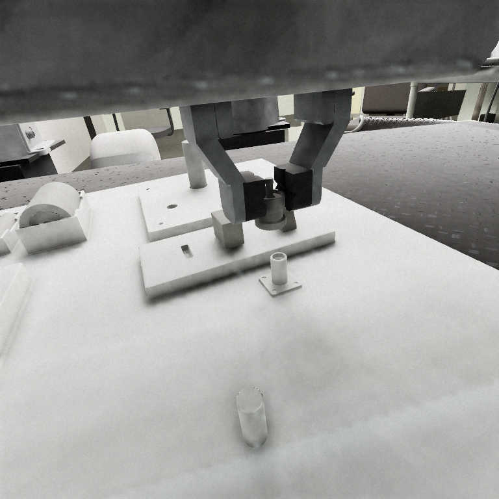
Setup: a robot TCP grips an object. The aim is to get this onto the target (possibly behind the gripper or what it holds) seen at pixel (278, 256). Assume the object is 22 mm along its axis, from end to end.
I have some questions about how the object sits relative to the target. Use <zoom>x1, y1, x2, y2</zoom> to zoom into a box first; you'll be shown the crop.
<zoom>200, 160, 340, 300</zoom>
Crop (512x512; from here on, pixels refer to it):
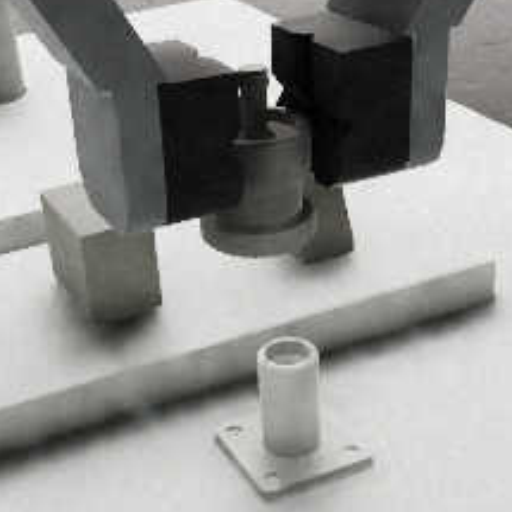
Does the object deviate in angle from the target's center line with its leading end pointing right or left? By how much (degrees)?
Left, 1 deg
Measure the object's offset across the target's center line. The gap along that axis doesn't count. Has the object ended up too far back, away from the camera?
Yes
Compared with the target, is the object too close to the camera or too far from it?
Too far
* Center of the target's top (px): (287, 352)
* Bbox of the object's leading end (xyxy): [201, 208, 315, 259]
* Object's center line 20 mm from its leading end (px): (253, 83)
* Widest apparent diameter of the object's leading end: 115 px
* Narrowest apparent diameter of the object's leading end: 51 px
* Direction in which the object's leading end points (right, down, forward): [0.07, 0.85, 0.52]
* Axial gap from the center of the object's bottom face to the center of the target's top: 17.8 mm
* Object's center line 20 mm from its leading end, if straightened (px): (249, 83)
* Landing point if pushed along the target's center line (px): (265, 348)
